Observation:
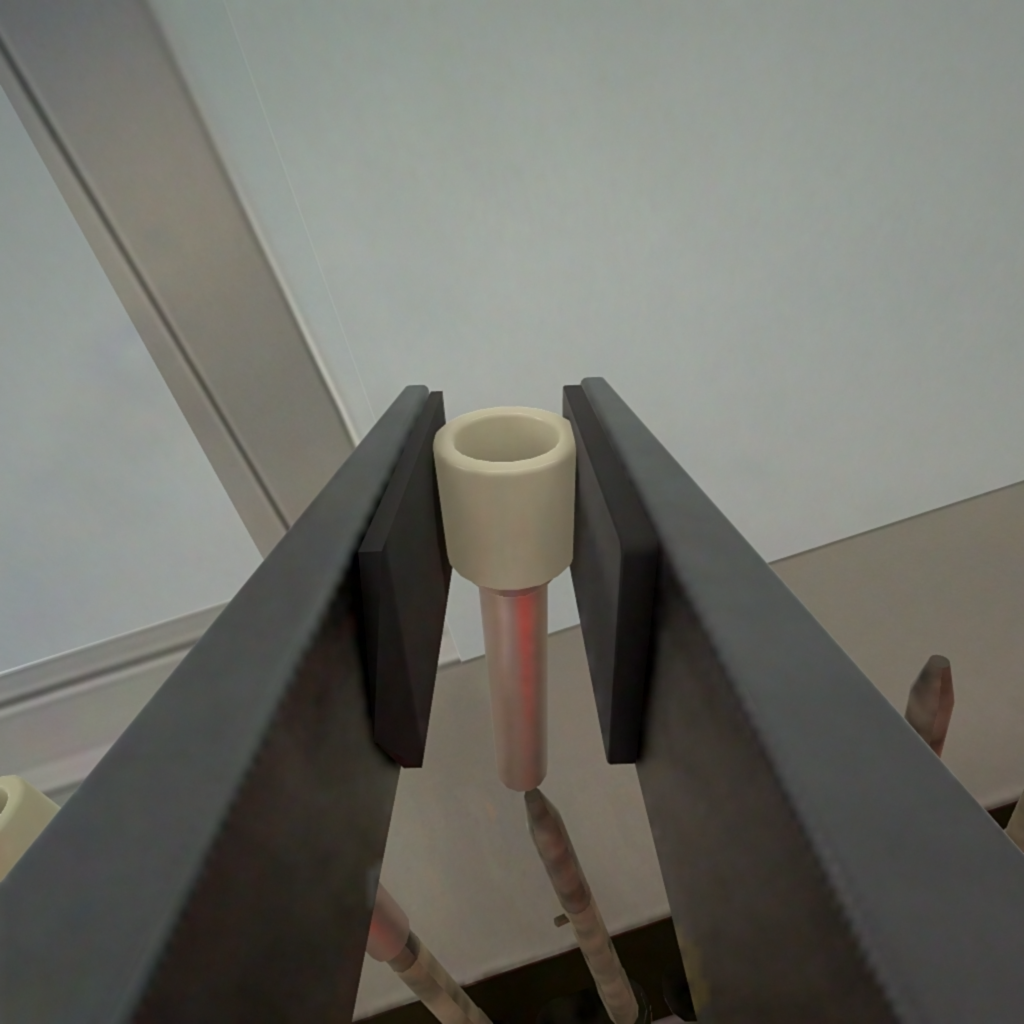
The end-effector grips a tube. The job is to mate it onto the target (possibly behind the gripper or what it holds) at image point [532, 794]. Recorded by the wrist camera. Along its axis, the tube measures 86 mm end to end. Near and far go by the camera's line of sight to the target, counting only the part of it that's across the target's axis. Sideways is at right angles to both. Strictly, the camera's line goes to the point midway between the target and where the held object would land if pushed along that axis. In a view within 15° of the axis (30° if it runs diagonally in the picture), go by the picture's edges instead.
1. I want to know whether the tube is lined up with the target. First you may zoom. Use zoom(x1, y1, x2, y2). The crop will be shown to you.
zoom(450, 700, 590, 840)
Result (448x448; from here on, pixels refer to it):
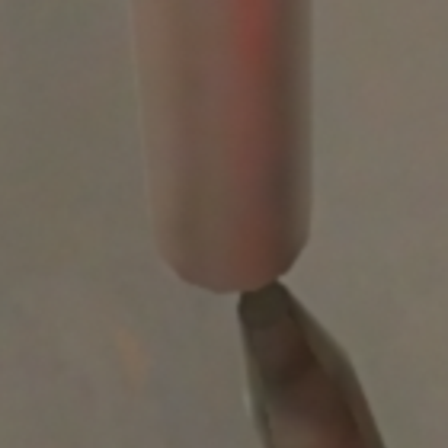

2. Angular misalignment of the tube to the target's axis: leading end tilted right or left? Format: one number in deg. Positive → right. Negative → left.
-11

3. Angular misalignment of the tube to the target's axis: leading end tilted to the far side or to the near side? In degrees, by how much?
7° to the far side

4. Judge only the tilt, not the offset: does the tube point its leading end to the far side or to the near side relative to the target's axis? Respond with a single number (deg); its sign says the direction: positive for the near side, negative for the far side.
-7

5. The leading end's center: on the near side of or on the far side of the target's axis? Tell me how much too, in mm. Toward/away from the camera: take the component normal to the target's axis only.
4.0 mm to the far side
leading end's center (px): [230, 212]
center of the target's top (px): [263, 303]
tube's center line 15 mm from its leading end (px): [224, 91]
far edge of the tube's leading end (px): [202, 141]
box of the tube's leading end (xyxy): [148, 138, 312, 292]
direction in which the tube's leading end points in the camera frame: [0.04, 0.83, 0.56]
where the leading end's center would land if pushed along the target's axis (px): [248, 255]
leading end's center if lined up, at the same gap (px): [245, 260]
